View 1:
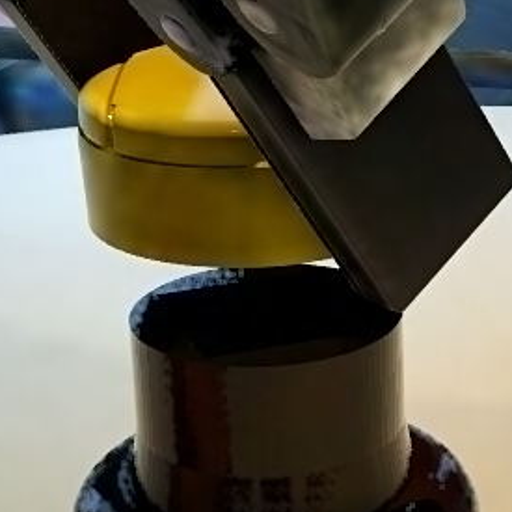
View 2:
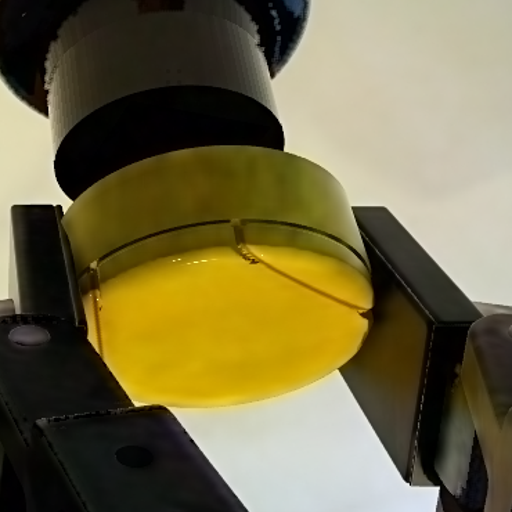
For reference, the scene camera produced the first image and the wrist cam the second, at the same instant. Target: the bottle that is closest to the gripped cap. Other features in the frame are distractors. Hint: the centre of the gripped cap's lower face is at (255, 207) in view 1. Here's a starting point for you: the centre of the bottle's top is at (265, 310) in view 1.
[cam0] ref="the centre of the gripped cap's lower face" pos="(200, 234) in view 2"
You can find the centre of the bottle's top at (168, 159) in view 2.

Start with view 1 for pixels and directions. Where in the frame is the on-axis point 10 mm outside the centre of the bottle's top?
(261, 230)

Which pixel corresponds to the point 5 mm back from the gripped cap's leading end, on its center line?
(253, 166)

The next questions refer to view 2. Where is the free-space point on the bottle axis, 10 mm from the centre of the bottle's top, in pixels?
(177, 218)

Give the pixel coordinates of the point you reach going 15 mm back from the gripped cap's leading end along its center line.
(217, 331)

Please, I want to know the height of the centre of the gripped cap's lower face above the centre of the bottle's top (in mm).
12 mm

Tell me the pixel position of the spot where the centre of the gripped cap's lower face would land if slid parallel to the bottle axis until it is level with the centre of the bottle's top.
(188, 164)

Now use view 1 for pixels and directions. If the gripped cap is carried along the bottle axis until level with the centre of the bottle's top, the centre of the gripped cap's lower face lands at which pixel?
(259, 300)

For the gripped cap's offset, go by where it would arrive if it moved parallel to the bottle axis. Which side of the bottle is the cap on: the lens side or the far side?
the far side

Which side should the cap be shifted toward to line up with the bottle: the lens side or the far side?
the lens side

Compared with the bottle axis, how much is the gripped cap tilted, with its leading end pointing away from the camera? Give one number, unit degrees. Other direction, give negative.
0.7

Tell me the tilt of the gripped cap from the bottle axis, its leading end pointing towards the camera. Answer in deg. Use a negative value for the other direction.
-0.7

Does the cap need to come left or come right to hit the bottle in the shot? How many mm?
Right, 1 mm

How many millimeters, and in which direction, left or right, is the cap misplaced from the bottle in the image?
1 mm, left
